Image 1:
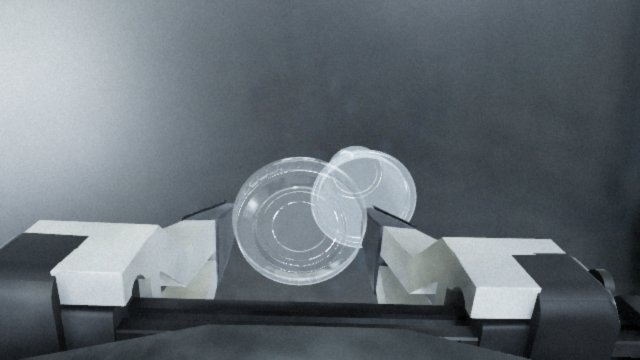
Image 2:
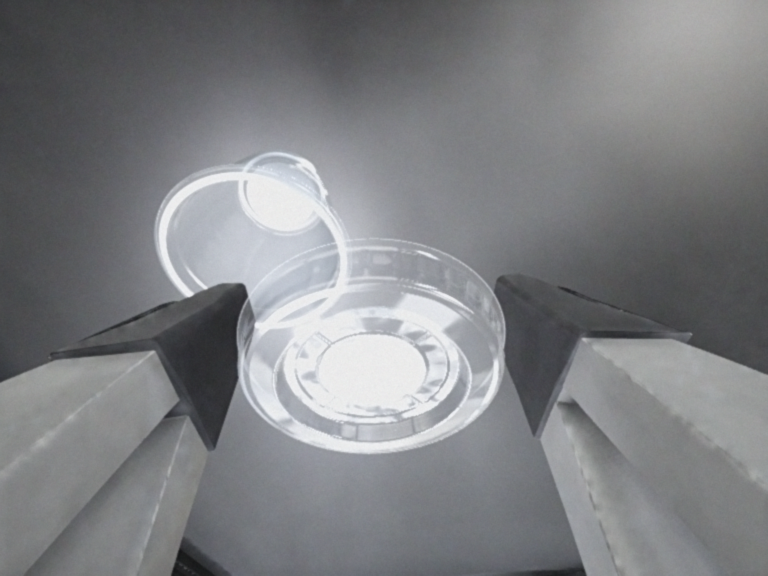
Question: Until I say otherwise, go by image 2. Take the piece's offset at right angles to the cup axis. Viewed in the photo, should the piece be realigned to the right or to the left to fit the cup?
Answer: Left
